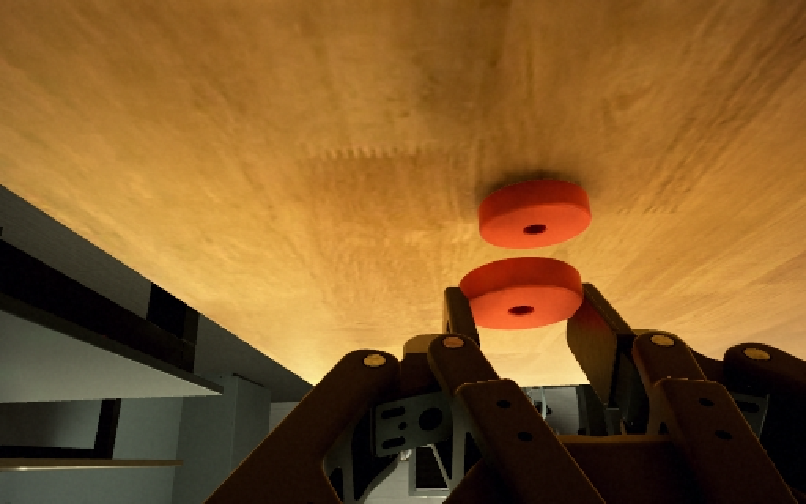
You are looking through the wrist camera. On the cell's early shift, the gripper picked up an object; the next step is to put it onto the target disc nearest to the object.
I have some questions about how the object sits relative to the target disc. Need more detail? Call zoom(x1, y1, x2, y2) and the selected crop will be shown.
zoom(410, 60, 700, 350)
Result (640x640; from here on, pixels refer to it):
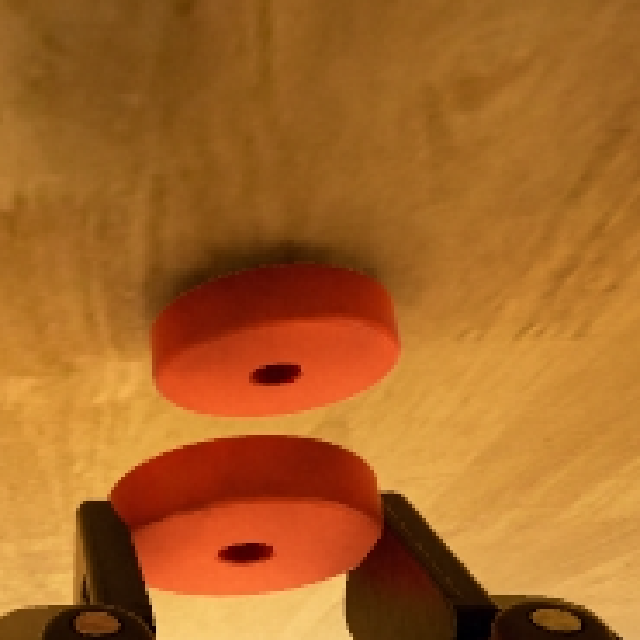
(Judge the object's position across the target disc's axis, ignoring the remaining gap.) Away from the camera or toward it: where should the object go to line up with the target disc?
Away from it
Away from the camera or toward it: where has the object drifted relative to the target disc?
Toward it
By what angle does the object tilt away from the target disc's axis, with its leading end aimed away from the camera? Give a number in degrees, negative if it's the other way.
6
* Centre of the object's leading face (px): (238, 491)
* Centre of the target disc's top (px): (275, 375)
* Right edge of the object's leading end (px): (375, 475)
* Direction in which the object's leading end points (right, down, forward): [-0.01, -0.89, 0.46]
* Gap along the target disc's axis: 20.9 mm
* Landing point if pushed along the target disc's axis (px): (222, 357)
